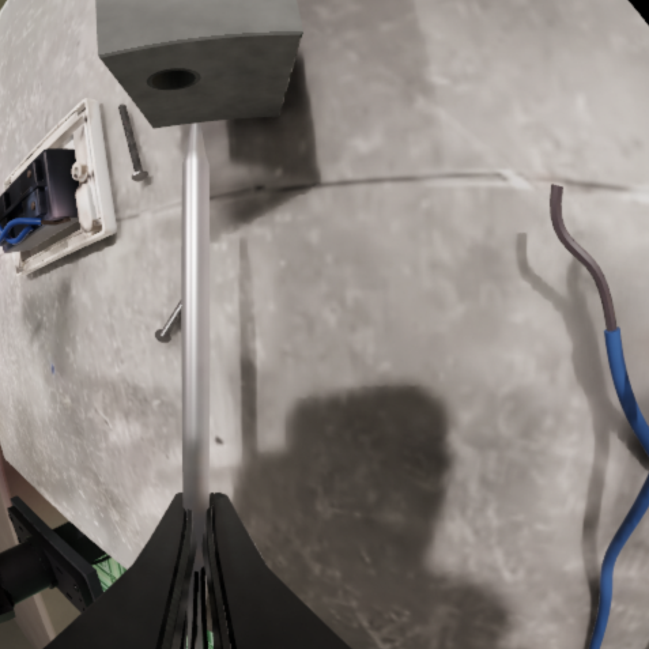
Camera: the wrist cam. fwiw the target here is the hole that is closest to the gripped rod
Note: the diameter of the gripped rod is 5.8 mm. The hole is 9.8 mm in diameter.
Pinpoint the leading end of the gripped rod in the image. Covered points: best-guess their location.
(195, 125)
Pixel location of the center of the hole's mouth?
(173, 79)
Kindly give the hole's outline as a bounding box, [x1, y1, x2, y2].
[151, 70, 195, 88]
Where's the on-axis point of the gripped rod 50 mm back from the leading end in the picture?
(195, 351)
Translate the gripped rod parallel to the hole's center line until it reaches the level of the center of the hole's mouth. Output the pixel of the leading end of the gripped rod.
(190, 78)
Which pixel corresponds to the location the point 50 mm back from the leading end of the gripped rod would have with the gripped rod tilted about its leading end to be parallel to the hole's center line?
(217, 345)
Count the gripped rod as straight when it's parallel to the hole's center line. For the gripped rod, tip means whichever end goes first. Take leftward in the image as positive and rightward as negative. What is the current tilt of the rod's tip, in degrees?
-5°
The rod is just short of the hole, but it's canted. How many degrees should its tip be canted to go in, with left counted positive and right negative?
+5°
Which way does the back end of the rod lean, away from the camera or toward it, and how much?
Toward the camera, 10 degrees.
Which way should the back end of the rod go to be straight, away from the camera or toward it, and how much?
Away from the camera, 10 degrees.
